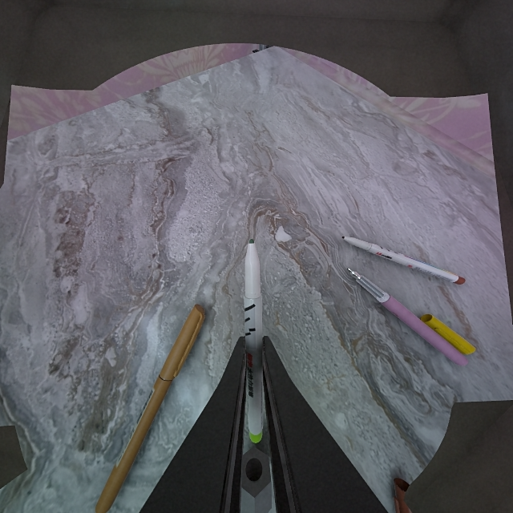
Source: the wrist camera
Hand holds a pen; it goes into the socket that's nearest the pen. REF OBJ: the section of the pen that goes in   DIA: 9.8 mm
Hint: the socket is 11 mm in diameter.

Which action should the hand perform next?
Swing the pen's back end 12° away from the viewer, pivoting on its leading end. Shift the pen 0.15 cm to the left and 0.27 cm toward the viewer. Then slide it straight in.

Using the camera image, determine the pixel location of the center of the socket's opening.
x=254, y=469

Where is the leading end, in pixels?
x=255, y=434

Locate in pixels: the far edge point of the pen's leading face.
x=255, y=426

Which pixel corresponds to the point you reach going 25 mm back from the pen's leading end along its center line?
x=255, y=404

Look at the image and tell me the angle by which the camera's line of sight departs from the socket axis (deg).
38

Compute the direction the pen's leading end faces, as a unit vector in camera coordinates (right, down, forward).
[0.02, 0.99, 0.17]

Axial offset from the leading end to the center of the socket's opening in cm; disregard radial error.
1.83 cm

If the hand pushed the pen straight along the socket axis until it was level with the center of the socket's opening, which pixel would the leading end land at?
x=256, y=463

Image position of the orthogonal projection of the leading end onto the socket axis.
x=253, y=439

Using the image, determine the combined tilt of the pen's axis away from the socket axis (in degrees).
12
